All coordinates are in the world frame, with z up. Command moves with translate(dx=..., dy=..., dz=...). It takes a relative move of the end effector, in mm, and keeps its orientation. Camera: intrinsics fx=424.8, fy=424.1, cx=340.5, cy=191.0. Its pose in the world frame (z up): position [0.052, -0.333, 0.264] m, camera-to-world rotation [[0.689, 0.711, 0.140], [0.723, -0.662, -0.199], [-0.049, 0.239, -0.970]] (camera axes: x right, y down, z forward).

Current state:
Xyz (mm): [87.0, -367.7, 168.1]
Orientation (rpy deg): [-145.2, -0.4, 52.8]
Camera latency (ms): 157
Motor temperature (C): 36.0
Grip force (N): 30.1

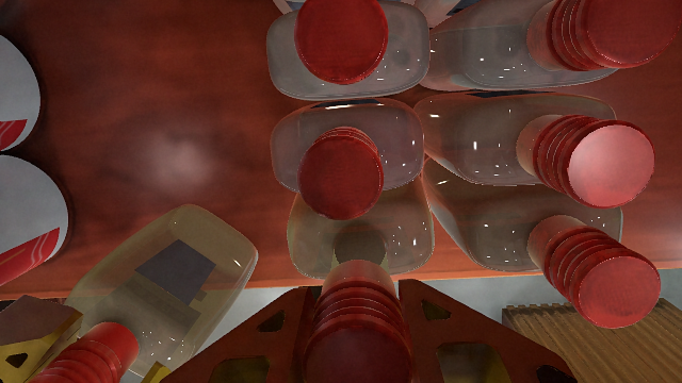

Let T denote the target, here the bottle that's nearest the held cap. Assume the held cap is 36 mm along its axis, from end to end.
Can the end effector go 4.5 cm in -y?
translate(dx=0.0, dy=-45.0, dz=0.0)

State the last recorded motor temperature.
36.0 C
